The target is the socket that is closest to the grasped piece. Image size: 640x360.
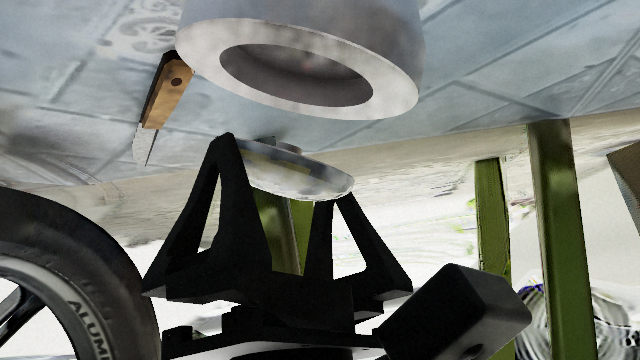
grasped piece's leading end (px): (289, 145)
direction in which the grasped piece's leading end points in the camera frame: [0.29, -0.95, 0.08]
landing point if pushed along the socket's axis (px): (302, 92)
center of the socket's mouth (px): (296, 79)
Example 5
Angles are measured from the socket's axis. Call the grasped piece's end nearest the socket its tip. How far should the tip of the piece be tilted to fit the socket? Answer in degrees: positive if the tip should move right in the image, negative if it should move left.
-4°
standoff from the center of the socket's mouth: 30.0 mm
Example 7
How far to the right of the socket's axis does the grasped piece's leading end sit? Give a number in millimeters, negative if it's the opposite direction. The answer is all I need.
+4.5
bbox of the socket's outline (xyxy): [219, 44, 373, 107]
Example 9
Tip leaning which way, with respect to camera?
Toward the camera.
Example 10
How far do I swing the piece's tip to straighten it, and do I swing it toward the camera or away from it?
5°, away from the camera
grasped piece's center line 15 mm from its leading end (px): (281, 172)
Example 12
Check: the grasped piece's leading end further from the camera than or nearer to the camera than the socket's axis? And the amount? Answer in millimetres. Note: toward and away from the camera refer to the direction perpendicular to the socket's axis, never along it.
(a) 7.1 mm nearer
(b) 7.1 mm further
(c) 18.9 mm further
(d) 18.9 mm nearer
c
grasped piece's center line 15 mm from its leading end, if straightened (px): (283, 173)
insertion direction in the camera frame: [0.21, -0.96, 0.17]
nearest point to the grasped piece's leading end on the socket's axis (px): (283, 135)
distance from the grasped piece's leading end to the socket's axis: 19.4 mm
